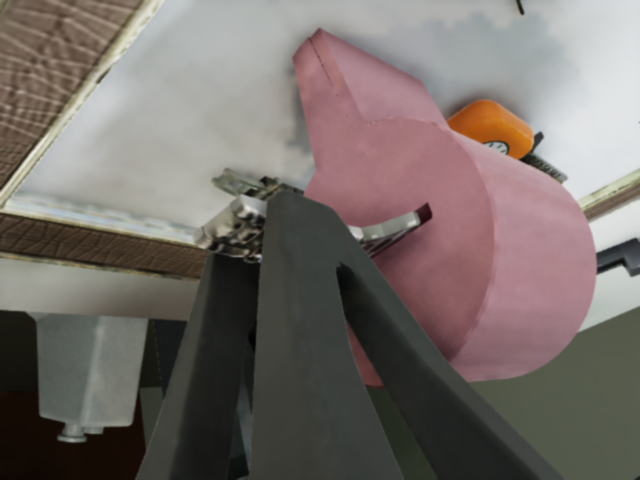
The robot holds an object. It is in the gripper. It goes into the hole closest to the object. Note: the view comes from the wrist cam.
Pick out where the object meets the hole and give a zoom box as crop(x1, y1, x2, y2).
crop(180, 100, 500, 420)
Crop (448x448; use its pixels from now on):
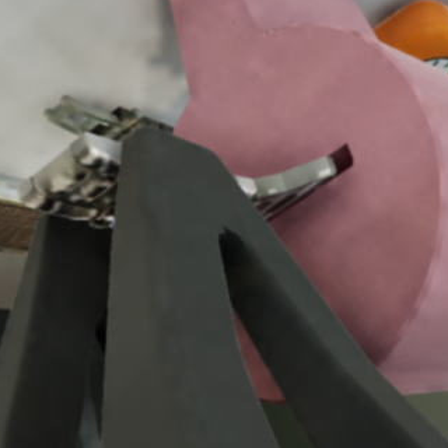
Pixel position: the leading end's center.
(257, 219)
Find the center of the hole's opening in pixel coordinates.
(270, 208)
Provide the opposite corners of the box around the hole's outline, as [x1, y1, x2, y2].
[200, 143, 353, 262]
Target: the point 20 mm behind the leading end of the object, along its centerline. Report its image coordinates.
(154, 202)
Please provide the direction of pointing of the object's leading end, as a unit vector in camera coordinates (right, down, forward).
[0.74, 0.14, 0.65]
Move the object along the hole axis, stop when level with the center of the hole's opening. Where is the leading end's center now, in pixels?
(268, 221)
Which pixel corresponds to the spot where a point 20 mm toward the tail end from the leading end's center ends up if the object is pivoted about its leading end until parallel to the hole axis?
(156, 203)
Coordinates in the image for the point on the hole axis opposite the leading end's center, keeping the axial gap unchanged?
(259, 206)
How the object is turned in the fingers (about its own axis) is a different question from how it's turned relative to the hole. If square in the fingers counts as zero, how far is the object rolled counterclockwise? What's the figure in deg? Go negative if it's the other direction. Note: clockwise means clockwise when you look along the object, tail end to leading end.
-0.5
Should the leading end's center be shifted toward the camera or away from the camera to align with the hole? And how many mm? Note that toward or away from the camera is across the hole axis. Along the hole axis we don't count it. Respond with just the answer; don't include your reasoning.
0.1 mm toward
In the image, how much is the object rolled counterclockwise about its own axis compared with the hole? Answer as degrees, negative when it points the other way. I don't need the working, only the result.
-0.5
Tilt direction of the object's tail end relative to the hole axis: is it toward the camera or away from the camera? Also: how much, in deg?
1.2° away
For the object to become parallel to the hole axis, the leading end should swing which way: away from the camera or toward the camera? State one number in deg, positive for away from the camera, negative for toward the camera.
+1.2
